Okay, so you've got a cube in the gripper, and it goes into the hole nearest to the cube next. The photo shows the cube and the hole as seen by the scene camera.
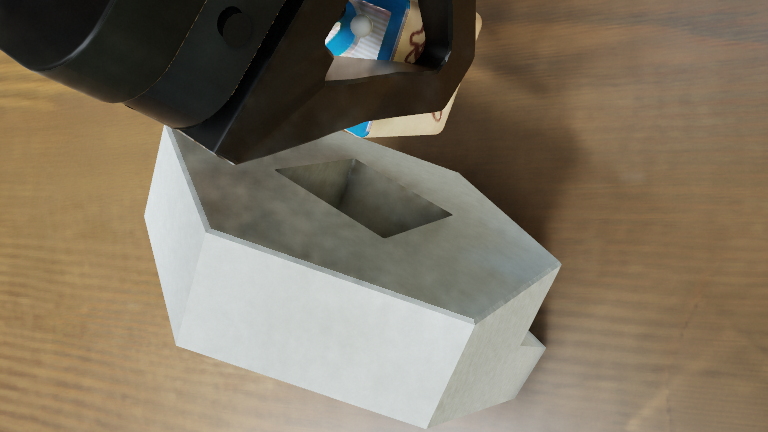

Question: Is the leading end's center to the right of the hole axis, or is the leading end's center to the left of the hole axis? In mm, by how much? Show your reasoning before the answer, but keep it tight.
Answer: Leading end at x=357, y=113, hole at x=367, y=193
Gap along the axis ≈ 14.4 mm
Pushed straight in, it lands at x=338, y=168
Its miss has a component of 35.4 px to the left
Scale that way ≈ 4.24 px/mm
Offset = 35.4 / 4.24 = 8.3 mm
So: 8.3 mm left
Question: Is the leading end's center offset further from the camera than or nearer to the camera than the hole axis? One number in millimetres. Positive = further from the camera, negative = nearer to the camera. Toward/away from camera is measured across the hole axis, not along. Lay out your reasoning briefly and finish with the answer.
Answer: Leading end at x=357, y=113, hole at x=367, y=193
Gap along the axis ≈ 14.4 mm
Pushed straight in, it lands at x=338, y=168
Its miss has a component of 13.6 px further from the camera
Scale that way ≈ 1.44 px/mm
Offset = 13.6 / 1.44 = 9.4 mm
So: +9.4
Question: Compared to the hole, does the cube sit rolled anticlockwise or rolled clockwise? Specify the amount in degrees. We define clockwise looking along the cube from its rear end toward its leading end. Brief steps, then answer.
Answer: Across its leading end, its midline runs from x=313, y=89 to x=404, y=139
Matched to the hole, that would run from x=310, y=89 to x=407, y=139
So it's rolled about 4° clockwise
So: 4° clockwise
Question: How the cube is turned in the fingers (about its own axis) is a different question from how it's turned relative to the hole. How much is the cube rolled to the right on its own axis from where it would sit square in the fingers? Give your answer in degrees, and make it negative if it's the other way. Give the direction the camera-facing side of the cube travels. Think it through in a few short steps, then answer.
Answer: Across its leading end, its midline runs from x=313, y=89 to x=404, y=139
Square in the fingers, that would run from x=313, y=89 to x=404, y=139
So it's rolled about 0°
So: 0
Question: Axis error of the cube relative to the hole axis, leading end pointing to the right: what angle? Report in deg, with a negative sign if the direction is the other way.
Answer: +1
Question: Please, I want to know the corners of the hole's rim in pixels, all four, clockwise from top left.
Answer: x=273, y=169, x=354, y=158, x=453, y=215, x=384, y=238
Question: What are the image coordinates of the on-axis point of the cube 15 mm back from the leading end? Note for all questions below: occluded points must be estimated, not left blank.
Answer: x=376, y=51
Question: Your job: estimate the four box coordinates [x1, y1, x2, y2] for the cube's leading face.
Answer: [268, 87, 439, 141]
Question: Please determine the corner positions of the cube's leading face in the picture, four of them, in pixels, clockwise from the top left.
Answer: x=268, y=87, x=352, y=91, x=439, y=137, x=363, y=141
